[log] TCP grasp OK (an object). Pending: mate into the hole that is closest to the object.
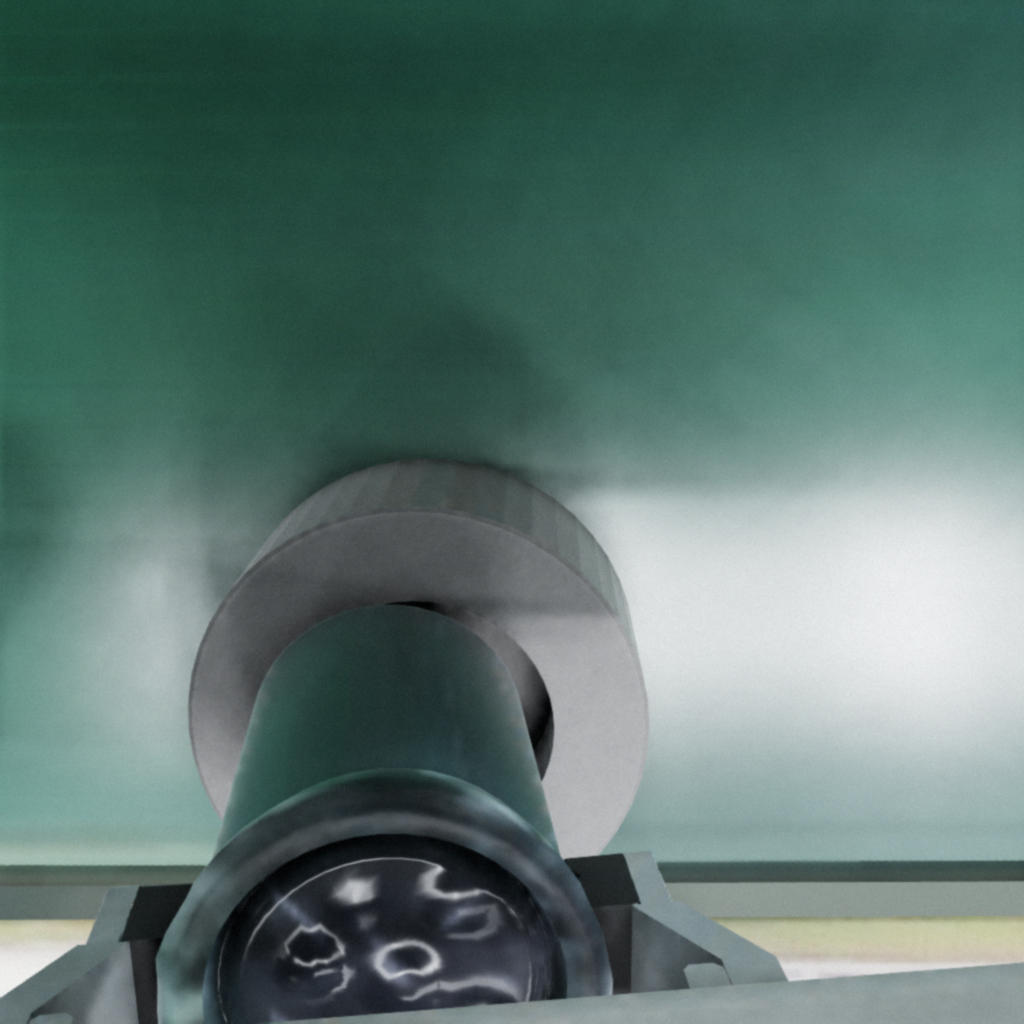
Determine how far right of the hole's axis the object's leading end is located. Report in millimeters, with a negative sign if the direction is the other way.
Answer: -6.6
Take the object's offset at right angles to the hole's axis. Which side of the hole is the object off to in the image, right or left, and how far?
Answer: Left, 6.6 mm
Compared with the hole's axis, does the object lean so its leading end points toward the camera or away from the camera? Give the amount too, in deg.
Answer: Away, 3°
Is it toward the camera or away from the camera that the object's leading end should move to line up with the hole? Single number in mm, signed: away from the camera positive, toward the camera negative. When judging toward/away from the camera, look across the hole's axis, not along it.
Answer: +2.3
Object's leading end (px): [388, 725]
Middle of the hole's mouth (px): [417, 729]
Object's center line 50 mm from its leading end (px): [388, 839]
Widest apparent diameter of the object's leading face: 261 px
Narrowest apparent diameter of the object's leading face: 239 px
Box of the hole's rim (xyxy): [282, 602, 553, 849]
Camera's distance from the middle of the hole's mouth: 28.1 cm
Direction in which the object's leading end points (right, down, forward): [-0.10, -0.25, 0.96]
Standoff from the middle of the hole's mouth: 6.1 mm
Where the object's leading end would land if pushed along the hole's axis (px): [391, 714]
